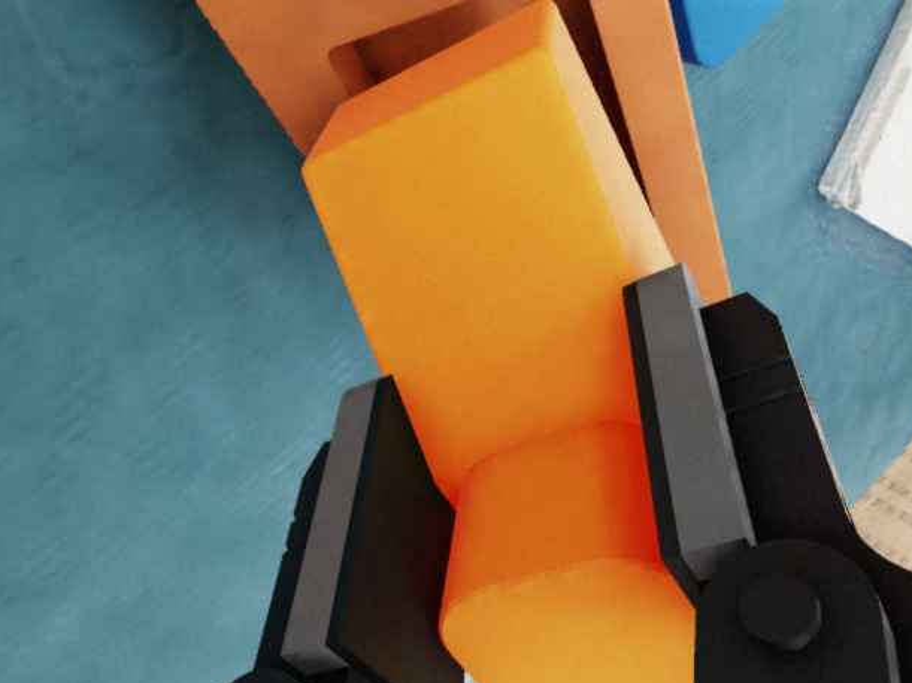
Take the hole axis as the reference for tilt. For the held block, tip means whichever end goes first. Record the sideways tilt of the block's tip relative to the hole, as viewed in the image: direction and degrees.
Right, 4°
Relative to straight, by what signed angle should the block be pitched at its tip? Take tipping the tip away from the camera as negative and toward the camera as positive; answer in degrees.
+17°
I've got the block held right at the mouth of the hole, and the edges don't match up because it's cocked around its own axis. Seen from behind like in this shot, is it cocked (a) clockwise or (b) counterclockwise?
b
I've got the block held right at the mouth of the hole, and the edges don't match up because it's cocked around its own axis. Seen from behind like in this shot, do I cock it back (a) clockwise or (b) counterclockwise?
a
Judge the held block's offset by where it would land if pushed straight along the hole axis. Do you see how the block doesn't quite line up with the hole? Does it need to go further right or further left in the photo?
It needs to go further left.
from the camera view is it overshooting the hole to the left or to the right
to the right
